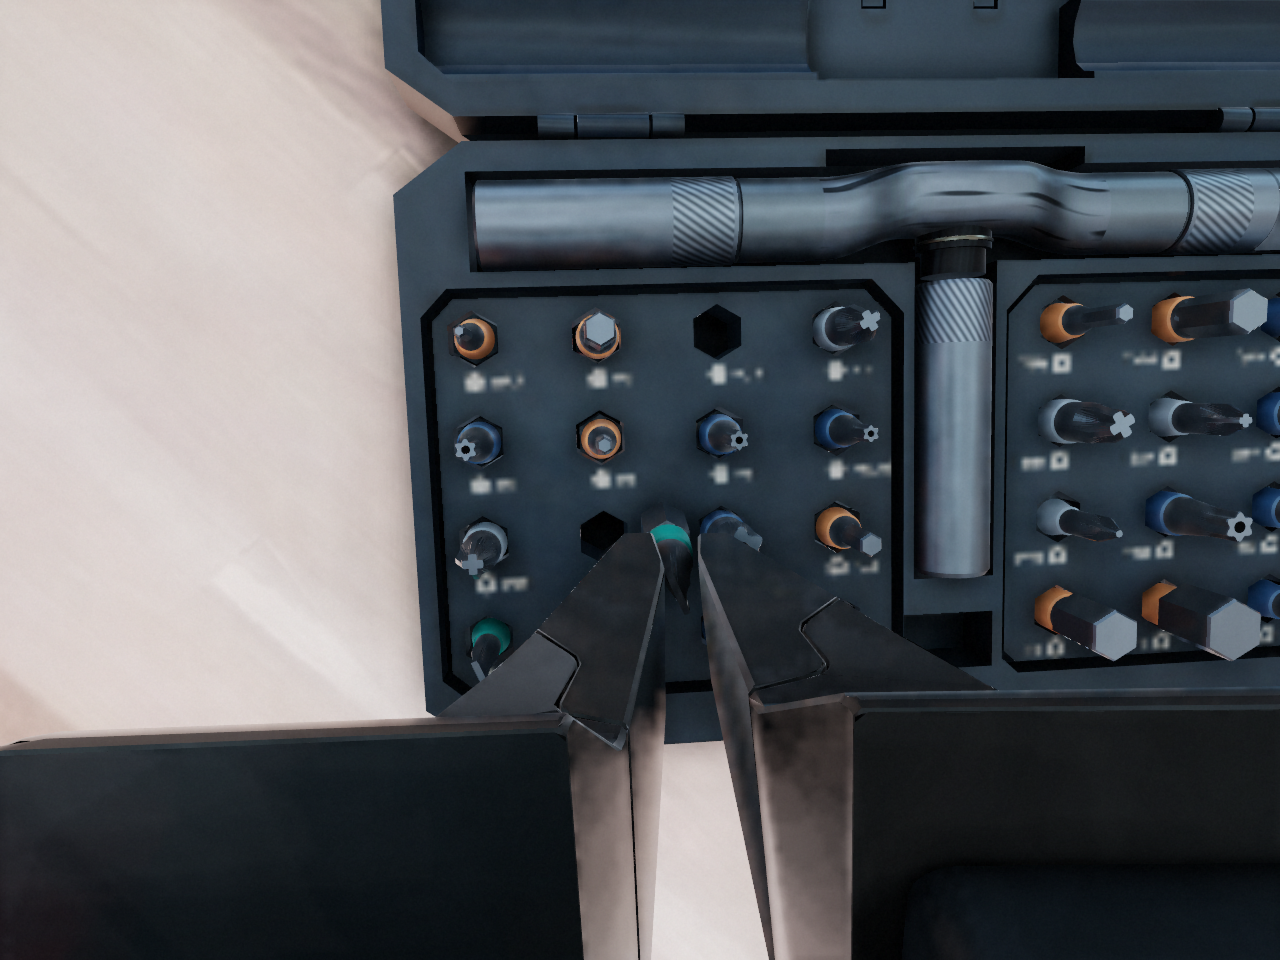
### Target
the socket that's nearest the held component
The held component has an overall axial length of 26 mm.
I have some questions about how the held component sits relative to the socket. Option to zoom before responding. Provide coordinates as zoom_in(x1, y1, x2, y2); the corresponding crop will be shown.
zoom_in(560, 430, 810, 680)
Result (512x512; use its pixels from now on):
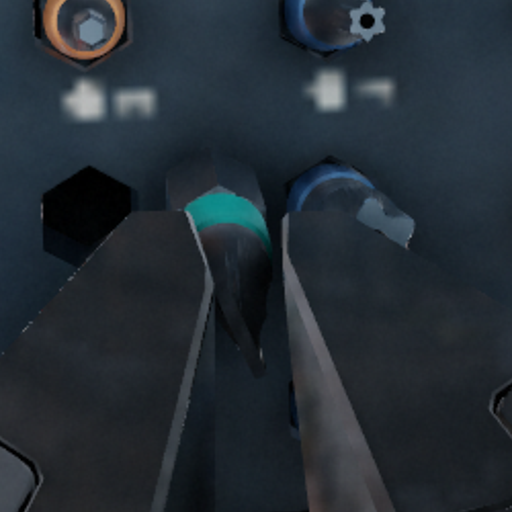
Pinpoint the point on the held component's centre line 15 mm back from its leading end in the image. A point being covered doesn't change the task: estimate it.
(226, 267)
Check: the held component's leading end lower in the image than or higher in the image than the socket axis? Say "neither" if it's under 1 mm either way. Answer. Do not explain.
Higher
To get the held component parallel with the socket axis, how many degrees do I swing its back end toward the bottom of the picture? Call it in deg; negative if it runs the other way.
-10
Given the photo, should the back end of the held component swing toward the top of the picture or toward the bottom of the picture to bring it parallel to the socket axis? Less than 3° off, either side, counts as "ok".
Up
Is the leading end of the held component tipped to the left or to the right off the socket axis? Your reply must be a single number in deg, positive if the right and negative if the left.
2
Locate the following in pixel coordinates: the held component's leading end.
(209, 191)
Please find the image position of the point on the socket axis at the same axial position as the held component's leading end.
(91, 224)
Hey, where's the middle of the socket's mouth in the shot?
(90, 220)
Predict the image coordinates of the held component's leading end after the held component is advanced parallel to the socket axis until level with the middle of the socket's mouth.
(207, 188)
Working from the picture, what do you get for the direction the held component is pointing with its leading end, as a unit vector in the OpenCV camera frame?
[-0.05, -0.27, 0.96]
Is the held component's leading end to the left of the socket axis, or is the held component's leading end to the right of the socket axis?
Right
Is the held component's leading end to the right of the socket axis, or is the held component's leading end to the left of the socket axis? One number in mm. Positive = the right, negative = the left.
9
